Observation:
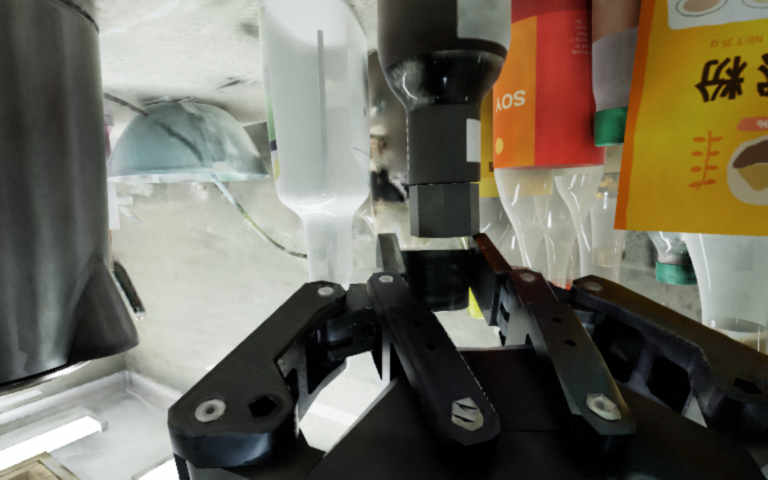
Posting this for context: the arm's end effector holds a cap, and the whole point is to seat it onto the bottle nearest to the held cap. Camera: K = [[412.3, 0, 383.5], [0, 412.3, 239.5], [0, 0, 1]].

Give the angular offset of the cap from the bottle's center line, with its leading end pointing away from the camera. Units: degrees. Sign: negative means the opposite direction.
7

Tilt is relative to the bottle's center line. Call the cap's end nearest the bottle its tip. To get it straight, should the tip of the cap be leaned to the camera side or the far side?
Lean it 7° to the camera side.

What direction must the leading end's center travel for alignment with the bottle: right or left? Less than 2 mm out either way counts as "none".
Right

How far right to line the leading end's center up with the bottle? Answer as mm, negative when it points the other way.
6.7

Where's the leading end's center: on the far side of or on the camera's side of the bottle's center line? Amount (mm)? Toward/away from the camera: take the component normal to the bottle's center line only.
Can't tell exactly from this view: somewhere between 12.0 mm to the camera's side and 5.0 mm to the far side. A closer look or another angle would help.

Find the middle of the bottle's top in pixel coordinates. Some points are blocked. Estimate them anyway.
(444, 234)

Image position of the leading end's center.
(429, 249)

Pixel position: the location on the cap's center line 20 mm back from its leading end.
(430, 297)

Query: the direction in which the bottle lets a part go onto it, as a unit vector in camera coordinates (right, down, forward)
[-0.04, -0.99, -0.11]

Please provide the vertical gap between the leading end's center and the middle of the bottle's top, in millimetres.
6.3 mm

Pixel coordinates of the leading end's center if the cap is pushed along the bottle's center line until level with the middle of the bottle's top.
(428, 234)
